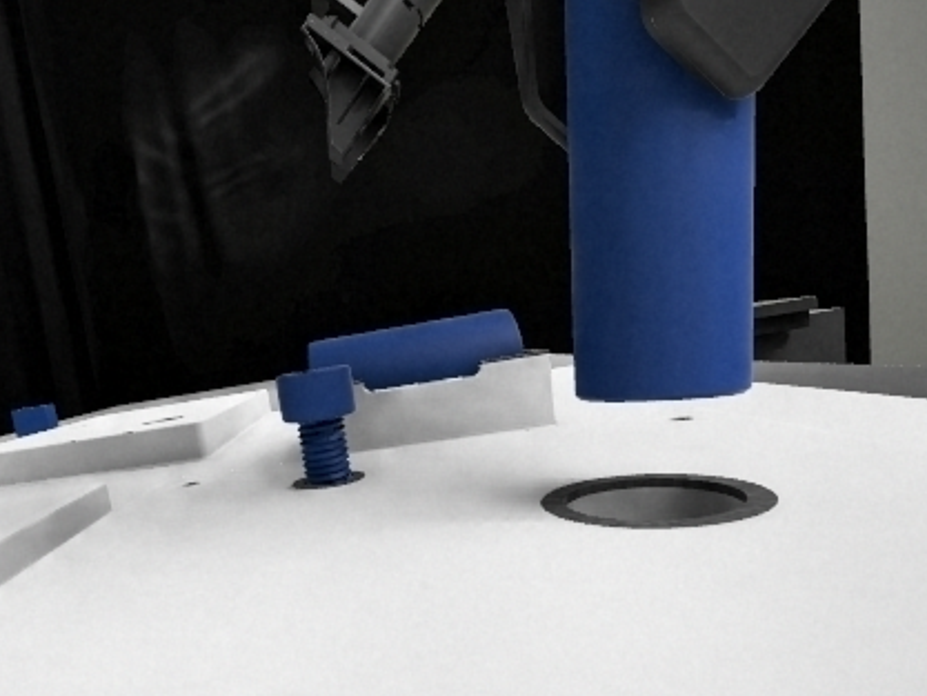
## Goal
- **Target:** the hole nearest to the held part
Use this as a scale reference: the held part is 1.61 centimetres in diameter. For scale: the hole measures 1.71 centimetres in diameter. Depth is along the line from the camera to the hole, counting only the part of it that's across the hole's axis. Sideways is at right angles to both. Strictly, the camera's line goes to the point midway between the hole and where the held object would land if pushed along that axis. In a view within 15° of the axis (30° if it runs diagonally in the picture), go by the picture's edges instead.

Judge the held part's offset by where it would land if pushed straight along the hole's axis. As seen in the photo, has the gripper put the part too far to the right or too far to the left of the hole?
It has put it too far to the right.

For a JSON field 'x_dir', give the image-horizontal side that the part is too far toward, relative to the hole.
right

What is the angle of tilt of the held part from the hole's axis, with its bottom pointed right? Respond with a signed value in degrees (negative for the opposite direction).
-3.3

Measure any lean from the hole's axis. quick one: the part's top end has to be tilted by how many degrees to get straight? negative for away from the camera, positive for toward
+3.5°

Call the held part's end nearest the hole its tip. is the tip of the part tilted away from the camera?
no
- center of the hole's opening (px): (648, 497)
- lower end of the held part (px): (657, 395)
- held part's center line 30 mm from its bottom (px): (654, 107)
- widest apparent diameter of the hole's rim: 185 px
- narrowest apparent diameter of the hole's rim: 42 px
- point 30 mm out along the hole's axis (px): (626, 220)
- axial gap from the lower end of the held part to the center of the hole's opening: 11.0 mm
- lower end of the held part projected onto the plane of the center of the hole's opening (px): (665, 492)
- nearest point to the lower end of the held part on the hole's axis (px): (640, 399)
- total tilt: 4.8°
